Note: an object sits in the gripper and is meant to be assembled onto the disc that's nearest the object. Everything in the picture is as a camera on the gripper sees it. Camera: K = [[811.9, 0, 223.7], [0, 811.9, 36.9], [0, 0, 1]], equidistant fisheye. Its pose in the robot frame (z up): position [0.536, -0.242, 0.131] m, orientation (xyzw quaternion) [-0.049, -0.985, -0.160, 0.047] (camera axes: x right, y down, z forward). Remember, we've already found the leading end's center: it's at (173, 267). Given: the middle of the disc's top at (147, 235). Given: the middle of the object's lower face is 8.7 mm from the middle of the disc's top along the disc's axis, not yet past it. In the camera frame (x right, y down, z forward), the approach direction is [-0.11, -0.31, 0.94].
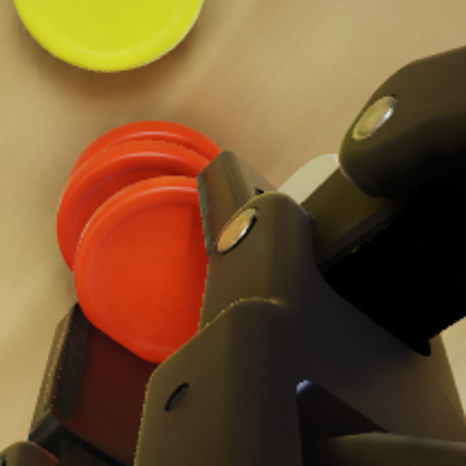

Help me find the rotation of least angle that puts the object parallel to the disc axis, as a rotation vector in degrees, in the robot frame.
[-11, -1, 0]
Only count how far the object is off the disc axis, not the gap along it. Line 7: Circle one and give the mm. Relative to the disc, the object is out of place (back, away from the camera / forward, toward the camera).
Back, away from the camera, 1.1 mm
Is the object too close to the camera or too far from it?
Too far
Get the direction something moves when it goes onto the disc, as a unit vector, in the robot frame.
[0.00, 0.00, -1.00]
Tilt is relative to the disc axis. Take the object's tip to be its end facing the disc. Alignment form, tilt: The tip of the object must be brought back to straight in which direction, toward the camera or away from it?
The tip must be brought back 11.2° toward the camera.
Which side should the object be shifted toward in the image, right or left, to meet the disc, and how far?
Left, 3.9 mm
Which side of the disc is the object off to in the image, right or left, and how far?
Right, 3.9 mm
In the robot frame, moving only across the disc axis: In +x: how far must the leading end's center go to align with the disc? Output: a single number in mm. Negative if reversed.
3.8
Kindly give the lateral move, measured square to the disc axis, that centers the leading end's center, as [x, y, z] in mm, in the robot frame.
[3.8, -1.3, 0.0]
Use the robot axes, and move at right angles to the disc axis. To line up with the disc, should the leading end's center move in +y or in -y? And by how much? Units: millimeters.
-y, 1.3 mm
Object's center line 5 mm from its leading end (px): (174, 279)
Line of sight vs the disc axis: 32.1°
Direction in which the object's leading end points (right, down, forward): [-0.08, -0.12, 0.99]
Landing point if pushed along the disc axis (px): (170, 238)
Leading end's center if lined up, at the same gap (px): (149, 263)
